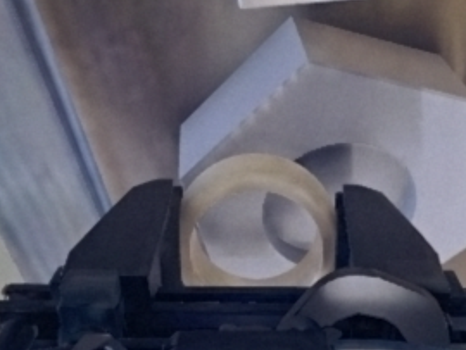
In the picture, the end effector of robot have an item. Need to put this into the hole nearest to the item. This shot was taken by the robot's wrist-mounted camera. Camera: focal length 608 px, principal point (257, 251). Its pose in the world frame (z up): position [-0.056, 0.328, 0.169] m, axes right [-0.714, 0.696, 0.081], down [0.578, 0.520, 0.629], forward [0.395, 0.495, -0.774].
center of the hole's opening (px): (339, 211)
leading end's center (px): (256, 225)
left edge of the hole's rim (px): (263, 229)
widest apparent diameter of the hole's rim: 158 px
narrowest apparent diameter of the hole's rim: 124 px
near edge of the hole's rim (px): (327, 145)
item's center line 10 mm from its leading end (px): (256, 242)
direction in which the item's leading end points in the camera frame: [0.00, -0.47, 0.88]
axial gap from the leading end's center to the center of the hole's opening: 8 mm
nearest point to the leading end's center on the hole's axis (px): (345, 229)
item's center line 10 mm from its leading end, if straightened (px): (259, 249)
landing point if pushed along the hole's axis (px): (253, 207)
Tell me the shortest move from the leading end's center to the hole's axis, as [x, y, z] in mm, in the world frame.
[-15.4, 18.9, 0.0]
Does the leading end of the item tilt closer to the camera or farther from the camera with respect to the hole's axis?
farther
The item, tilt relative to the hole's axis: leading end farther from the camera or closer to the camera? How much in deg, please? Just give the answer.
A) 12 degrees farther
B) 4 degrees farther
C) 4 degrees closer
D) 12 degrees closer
A
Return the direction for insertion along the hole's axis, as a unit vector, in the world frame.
[0.00, 0.00, -1.00]
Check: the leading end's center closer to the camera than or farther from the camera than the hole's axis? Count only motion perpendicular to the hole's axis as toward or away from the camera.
closer
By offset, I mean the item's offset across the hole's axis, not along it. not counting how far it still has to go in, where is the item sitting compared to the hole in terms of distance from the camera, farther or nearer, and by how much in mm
nearer, 8 mm
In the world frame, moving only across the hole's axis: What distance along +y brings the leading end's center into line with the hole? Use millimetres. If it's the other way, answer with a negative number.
19
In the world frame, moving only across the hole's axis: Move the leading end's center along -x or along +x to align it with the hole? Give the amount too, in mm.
15 mm -x
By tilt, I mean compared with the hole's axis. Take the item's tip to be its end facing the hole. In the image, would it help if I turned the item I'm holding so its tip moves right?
No
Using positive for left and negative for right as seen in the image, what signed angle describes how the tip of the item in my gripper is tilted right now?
-2°
